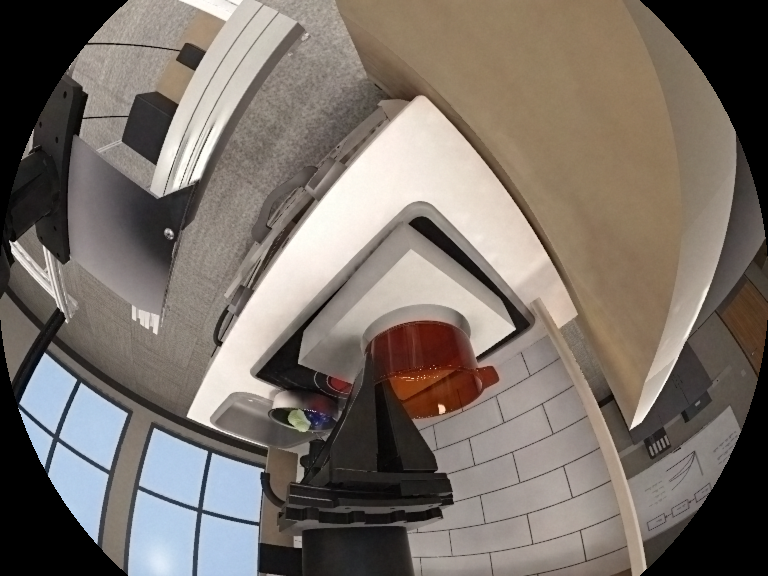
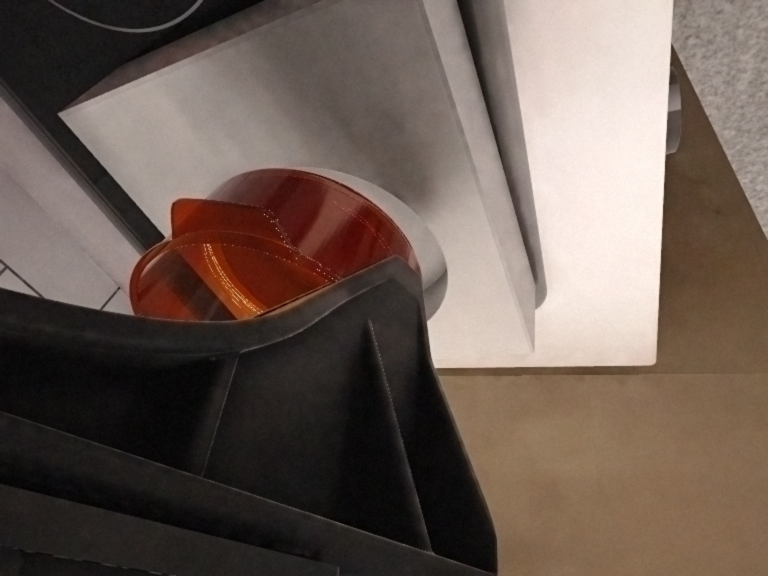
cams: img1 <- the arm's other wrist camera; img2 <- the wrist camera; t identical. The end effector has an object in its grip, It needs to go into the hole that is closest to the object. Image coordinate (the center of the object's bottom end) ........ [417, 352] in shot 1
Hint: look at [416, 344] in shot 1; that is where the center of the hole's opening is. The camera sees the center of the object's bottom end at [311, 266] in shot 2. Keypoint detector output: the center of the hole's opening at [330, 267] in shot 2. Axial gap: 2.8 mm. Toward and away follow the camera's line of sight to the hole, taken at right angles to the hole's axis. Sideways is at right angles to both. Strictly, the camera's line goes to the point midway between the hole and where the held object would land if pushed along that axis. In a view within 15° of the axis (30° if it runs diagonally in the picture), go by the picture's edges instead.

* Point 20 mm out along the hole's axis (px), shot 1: [420, 366]
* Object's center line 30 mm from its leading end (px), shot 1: [422, 388]
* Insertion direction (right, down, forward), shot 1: [-0.06, -0.64, 0.76]
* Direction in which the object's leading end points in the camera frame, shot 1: [-0.03, -0.68, 0.73]
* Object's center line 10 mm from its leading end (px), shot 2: [300, 285]
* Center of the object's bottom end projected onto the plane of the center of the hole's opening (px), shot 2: [313, 260]
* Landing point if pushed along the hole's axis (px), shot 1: [416, 349]
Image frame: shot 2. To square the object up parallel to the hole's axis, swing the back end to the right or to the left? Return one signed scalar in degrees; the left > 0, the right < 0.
-2
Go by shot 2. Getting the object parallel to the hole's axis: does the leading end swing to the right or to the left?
Left
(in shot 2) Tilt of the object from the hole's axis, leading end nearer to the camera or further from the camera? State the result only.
Further
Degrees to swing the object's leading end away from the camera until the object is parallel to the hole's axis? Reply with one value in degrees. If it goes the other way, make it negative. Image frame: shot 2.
-2
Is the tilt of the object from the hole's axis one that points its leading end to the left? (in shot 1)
No
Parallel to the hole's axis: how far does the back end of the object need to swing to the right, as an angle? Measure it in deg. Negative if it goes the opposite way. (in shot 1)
2
